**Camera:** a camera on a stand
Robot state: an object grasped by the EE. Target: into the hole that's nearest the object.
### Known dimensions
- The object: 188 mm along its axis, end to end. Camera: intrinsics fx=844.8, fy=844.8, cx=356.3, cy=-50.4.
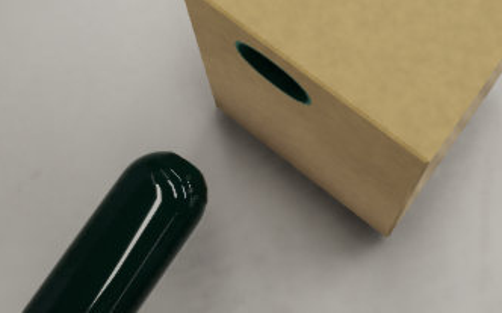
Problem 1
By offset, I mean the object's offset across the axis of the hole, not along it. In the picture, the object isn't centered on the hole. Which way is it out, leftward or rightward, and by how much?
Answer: Leftward, 1.4 mm
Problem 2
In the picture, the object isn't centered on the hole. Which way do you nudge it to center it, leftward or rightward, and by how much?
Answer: Rightward, 1.4 mm
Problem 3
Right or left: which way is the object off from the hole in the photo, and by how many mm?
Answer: Left, 1.4 mm
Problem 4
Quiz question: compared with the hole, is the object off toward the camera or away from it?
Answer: Toward it
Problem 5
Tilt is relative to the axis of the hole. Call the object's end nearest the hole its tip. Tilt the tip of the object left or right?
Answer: Right
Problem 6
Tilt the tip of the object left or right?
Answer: Right
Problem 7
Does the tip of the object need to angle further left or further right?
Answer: Further right
